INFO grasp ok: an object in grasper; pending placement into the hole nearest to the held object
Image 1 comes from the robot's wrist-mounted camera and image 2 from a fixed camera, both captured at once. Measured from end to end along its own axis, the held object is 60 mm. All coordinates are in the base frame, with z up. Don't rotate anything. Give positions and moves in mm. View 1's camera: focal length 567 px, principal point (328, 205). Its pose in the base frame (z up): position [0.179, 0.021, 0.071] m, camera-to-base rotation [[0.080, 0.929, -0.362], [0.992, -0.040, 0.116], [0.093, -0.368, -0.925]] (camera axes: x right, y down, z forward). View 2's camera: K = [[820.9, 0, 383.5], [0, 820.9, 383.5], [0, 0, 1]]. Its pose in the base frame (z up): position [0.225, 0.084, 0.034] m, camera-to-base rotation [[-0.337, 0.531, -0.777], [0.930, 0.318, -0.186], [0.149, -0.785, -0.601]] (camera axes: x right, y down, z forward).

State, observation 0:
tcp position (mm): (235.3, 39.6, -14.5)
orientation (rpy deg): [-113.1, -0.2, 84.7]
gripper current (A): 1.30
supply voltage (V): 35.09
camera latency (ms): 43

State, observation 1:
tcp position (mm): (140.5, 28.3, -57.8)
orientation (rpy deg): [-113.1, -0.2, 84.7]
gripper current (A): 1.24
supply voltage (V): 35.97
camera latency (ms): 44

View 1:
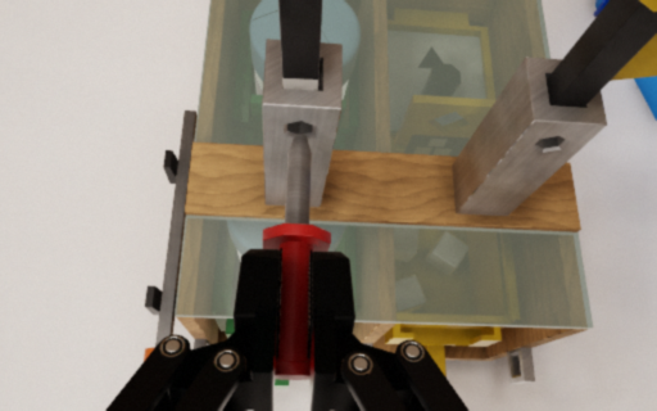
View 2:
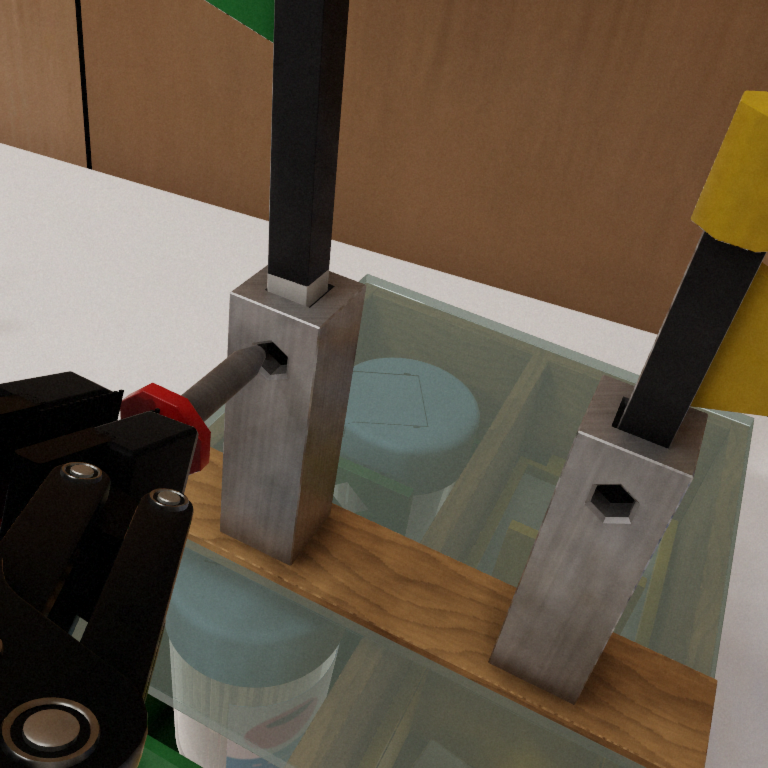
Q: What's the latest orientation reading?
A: [-113.1, -0.2, 84.7]

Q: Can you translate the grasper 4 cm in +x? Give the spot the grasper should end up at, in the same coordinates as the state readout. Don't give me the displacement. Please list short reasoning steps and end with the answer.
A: Now at (140.5, 28.3, -57.8)
Move by (40.0, 0.0, 0.0)
x: 140.5 + 40.0 = 180.5
y: 28.3 + 0.0 = 28.3
z: -57.8 + 0.0 = -57.8
So: (180.5, 28.3, -57.8)

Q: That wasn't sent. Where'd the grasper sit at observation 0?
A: (235.3, 39.6, -14.5)

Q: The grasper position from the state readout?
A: (140.5, 28.3, -57.8)
